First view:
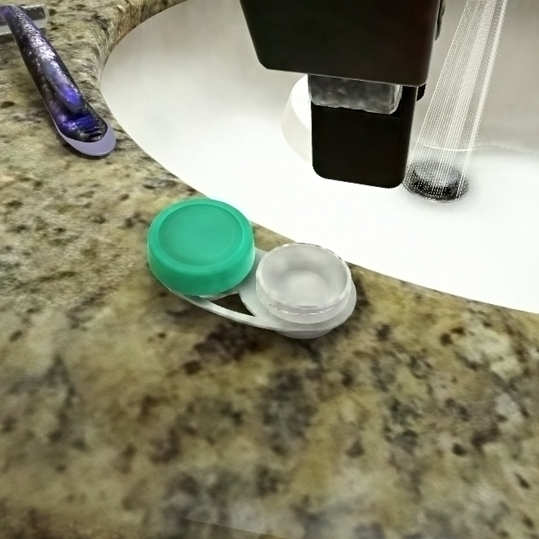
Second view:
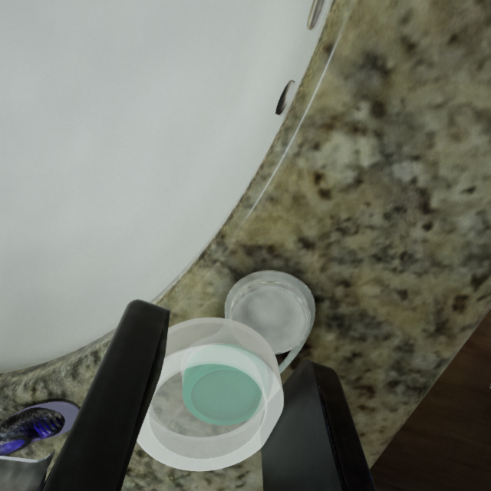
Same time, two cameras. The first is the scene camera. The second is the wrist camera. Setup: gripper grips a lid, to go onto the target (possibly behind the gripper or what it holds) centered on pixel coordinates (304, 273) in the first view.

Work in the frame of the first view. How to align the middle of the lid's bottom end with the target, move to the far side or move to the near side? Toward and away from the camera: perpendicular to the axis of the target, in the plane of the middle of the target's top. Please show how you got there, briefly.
The first view: leading end at [340, 132], target at [304, 273]
The second view: leading end at [207, 382], target at [269, 322]
Let g be the gap along the axis, d the offset away from the first view's camera, and s the offset to the right in the first view
s ≈ 4.1 mm
In the first view it looks 37.6 mm out along the axis: 0.72 g + 0.69 d - 0.01 s = 37.6
In the second view it looks -13.5 mm across the axis (right is positive): -0.94 d + 0.35 s = -13.5
Solving: g = 37.1 mm, d = 15.9 mm
So: Near side
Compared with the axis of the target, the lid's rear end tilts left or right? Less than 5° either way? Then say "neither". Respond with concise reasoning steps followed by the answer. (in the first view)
Leading end at [340, 132]
10 mm back along its center line: [351, 102]
If it were straight, that would be at [346, 97]
The difference has a component of 5.8 px right
At about 4.05 px/mm, that's 5.8 / 4.05 = 1.4 mm
Its rear end leans asin(1.4 / 10) = 8° that way, so its leading end points left
So: Right
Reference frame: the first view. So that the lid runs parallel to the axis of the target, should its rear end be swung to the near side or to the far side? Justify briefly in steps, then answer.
Leading end at [340, 132]
10 mm back along its center line: [351, 102]
If it were straight, that would be at [346, 97]
The difference has a component of 3.1 px to the near side
At about 1.95 px/mm, that's 3.1 / 1.95 = 1.6 mm
Its rear end leans asin(1.6 / 10) = 9° that way, so its leading end points to the far side
So: Far side
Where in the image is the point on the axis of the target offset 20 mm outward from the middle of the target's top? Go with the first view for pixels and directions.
[311, 218]
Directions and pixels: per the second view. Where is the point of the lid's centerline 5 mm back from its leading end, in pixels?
[207, 398]
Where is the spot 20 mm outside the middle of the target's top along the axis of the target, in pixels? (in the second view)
[269, 364]
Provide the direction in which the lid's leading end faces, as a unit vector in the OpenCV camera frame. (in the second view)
[-0.13, -0.27, 0.95]
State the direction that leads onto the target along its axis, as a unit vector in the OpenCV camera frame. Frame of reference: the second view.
[0.07, -0.36, 0.93]
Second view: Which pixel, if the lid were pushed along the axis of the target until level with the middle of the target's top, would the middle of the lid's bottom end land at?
[227, 296]
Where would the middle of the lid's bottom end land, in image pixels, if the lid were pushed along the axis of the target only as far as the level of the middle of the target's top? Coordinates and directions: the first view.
[323, 239]
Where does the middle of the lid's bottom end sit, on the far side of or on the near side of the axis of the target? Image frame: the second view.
Near side
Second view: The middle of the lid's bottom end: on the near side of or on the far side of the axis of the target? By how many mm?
7.8 mm to the near side
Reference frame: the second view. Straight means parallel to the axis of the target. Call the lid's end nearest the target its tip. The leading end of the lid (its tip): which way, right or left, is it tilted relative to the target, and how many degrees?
Left, 11°
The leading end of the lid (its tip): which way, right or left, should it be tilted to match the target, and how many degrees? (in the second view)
Right, 11°
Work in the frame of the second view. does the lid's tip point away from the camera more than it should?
yes
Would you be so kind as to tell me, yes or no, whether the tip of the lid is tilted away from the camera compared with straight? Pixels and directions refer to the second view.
Yes
